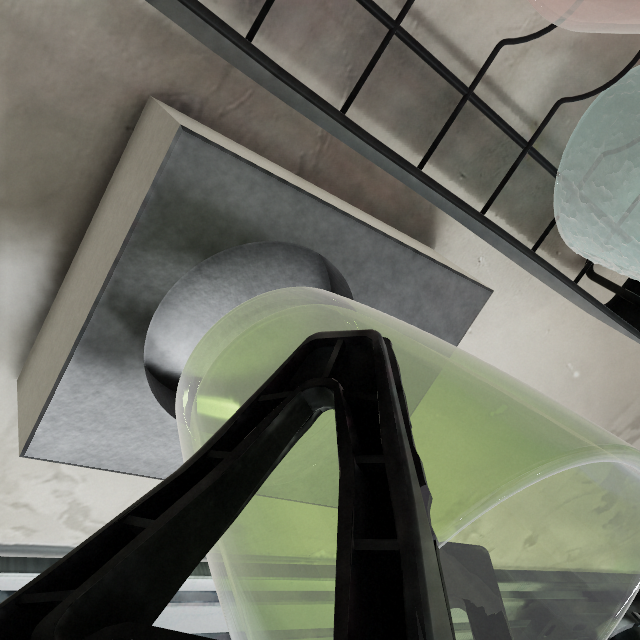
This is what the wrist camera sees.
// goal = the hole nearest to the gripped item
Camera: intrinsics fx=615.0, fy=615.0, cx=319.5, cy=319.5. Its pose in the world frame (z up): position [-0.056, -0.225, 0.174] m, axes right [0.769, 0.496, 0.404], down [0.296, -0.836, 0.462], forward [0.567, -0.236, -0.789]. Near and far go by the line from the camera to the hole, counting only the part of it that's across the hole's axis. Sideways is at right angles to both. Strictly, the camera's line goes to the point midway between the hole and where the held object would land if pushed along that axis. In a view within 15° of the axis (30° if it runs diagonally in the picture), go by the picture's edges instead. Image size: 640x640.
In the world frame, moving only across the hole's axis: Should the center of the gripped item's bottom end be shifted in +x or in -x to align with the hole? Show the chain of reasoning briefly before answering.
Move right ≈ 0.8 mm, along [0.54, 0.84, 0.00]
Move away from the camera ≈ 0.5 mm, along [0.84, -0.54, 0.00]
x: 0.8 × 0.54 + 0.5 × 0.84 = 0.9 mm
Answer: +x
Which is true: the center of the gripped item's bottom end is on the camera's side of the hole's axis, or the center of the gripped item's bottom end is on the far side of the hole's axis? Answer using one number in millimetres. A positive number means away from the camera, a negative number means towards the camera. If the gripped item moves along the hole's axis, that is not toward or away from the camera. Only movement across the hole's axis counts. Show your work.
Leading end at [278, 382], hole at [257, 345]
Gap along the axis ≈ 21.3 mm
Pushed straight in, it lands at [254, 345]
Its miss has a component of 1.3 px towards the camera
Scale that way ≈ 2.57 px/mm
Offset = 1.3 / 2.57 = 0.5 mm
Answer: -0.5
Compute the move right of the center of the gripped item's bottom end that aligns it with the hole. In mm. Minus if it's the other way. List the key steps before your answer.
Leading end at [278, 382], hole at [257, 345]
Gap along the axis ≈ 21.3 mm
Pushed straight in, it lands at [254, 345]
Its miss has a component of 2.5 px left
Scale that way ≈ 3.2 px/mm
Offset = 2.5 / 3.2 = 0.8 mm
Answer: 0.8
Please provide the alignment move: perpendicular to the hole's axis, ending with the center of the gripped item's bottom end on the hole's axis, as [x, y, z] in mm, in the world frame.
[0.9, 0.4, 0.0]
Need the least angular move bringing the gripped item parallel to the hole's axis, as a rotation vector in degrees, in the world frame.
[3, -3, 0]
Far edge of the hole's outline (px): [300, 412]
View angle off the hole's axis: 36°
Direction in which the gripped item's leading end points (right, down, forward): [-0.48, -0.43, 0.77]
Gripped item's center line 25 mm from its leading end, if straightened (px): [312, 435]
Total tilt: 5°
